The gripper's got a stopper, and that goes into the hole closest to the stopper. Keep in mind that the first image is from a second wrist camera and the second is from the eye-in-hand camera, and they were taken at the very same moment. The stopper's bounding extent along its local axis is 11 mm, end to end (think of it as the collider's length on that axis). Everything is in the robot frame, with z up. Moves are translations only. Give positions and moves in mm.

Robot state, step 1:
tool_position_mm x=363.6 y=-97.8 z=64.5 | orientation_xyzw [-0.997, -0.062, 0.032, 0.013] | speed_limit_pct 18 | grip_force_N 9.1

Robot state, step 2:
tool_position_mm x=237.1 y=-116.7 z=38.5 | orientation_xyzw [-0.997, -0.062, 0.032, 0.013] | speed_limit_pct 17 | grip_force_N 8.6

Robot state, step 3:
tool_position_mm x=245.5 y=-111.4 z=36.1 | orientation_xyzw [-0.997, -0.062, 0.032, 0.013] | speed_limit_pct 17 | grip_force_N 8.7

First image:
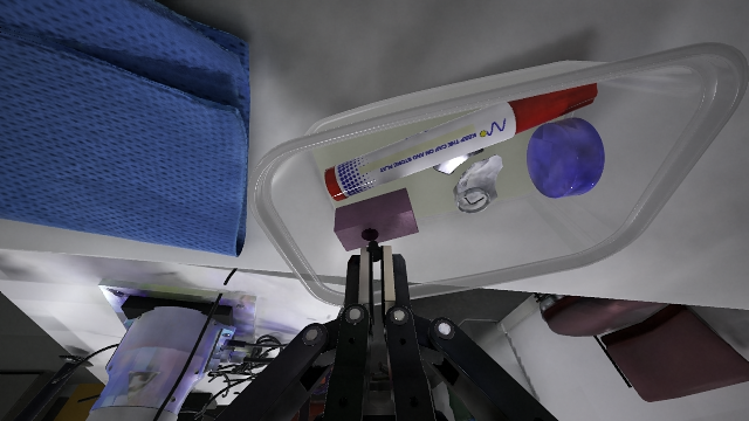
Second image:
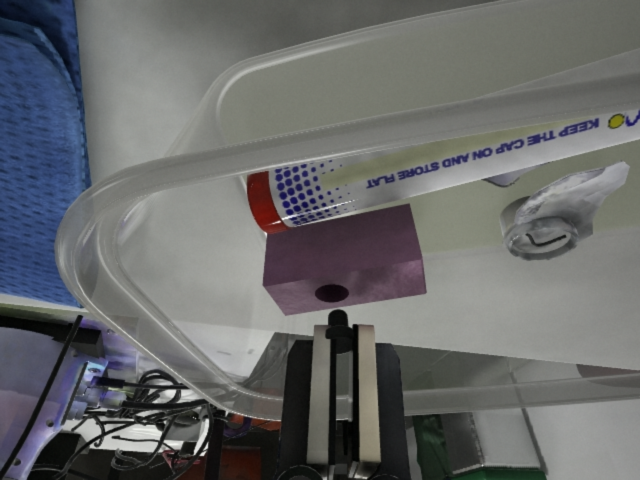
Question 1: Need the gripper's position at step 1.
x=363.6 y=-97.8 z=64.5
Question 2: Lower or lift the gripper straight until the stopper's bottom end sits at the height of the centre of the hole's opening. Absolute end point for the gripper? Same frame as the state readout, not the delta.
x=245.5 y=-111.4 z=28.7
